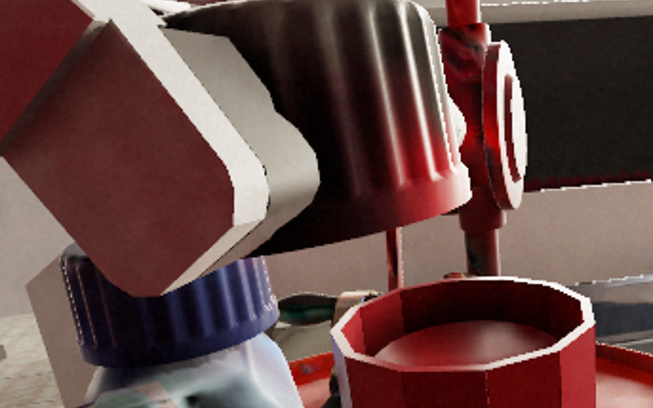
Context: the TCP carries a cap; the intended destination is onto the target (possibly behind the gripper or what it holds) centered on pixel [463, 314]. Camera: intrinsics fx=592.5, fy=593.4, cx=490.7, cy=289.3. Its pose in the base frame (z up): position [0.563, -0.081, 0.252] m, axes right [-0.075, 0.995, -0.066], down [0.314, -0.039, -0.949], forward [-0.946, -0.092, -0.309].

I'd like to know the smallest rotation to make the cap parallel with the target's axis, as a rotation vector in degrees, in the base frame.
[-5, 1, 0]
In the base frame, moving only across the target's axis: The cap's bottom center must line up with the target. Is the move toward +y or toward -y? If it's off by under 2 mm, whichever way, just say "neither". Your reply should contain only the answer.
+y
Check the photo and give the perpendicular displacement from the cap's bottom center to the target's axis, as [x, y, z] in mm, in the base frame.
[2.8, 20.2, 0.0]
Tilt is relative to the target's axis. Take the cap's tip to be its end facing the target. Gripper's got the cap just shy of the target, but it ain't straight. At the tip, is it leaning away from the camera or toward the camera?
Toward
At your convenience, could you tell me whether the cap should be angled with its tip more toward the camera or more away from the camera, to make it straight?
Away
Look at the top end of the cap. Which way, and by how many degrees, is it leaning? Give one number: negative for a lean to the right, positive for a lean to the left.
+5°
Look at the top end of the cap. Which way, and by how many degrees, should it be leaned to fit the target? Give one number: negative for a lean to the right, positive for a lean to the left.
-5°
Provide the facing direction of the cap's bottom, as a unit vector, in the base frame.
[0.01, 0.09, -1.00]
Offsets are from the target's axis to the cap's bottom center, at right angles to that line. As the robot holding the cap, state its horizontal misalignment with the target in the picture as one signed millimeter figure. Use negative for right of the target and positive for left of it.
+19 mm
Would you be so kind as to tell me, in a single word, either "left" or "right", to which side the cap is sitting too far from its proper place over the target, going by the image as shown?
left
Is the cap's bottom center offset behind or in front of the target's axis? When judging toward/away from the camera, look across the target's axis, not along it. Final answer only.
Behind
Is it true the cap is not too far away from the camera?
No
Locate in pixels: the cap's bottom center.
(322, 219)
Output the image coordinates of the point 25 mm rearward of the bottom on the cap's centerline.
(279, 38)
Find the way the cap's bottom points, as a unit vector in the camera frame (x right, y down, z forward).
[0.15, 0.95, 0.29]
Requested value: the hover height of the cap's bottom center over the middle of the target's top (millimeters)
15 mm
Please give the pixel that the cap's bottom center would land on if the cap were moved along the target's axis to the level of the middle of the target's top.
(337, 312)
